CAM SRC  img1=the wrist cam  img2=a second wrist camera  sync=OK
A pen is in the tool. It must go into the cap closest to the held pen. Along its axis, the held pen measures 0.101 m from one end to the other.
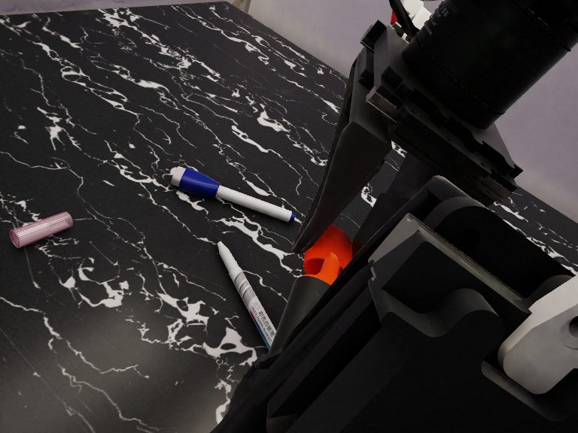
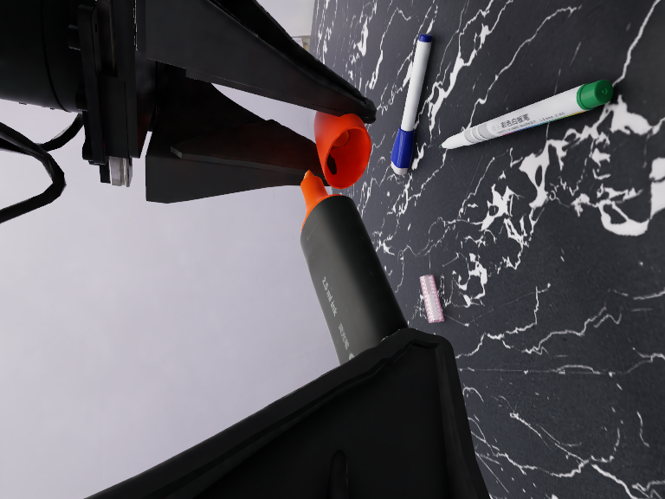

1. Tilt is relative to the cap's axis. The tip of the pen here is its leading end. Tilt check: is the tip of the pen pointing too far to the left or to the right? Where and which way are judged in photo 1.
right

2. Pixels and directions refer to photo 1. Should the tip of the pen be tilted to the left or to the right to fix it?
The tip should be tilted to the left.

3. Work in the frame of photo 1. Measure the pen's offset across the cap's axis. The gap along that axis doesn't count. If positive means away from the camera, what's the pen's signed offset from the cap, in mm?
-15.6 mm

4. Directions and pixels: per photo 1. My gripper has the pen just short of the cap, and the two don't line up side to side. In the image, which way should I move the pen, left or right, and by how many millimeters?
Left, 2.5 mm

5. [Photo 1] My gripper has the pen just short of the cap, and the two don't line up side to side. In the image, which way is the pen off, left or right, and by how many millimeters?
Right, 2.5 mm

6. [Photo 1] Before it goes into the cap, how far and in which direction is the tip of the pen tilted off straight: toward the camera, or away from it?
3.7° toward the camera

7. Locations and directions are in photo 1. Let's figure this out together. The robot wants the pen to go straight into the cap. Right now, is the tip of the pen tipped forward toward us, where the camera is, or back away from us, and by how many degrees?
Forward toward us, 3.7 degrees.

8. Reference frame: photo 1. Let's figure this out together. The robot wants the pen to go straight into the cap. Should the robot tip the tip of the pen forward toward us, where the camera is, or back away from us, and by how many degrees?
Back away from us, 3.7 degrees.
